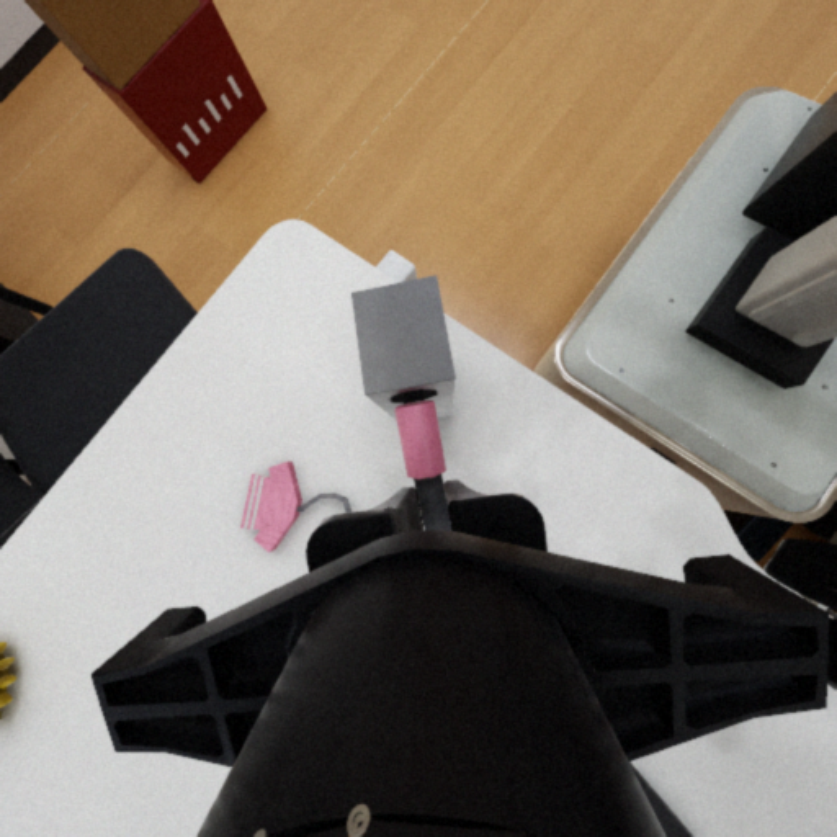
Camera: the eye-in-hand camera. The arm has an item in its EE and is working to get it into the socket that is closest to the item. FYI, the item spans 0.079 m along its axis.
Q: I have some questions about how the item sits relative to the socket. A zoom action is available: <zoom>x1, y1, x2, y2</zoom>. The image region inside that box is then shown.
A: <zoom>280, 340, 520, 580</zoom>
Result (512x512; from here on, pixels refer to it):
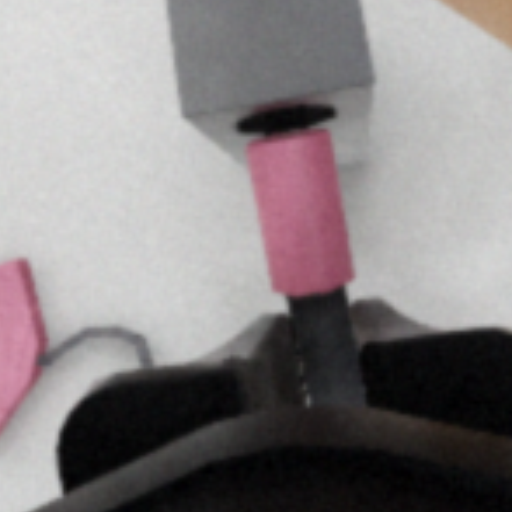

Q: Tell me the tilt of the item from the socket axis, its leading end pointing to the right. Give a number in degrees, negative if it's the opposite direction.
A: -1.4

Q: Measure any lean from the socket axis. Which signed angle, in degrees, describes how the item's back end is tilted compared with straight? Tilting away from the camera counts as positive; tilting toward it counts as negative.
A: +16.4°

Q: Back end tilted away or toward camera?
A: away

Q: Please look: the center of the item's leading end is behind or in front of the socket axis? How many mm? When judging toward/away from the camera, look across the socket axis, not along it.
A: Hard to tell from this view: probably between 10 mm in front and 5 mm behind. I'd look again from closer, or from another side.

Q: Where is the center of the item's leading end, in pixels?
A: (287, 134)

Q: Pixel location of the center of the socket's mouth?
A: (284, 120)

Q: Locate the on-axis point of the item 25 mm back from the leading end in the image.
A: (307, 241)

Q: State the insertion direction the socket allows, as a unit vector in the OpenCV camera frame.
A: [-0.16, -0.97, 0.16]

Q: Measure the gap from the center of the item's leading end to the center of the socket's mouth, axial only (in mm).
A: 4 mm

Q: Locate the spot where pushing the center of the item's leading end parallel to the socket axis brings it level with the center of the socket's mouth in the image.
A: (284, 115)
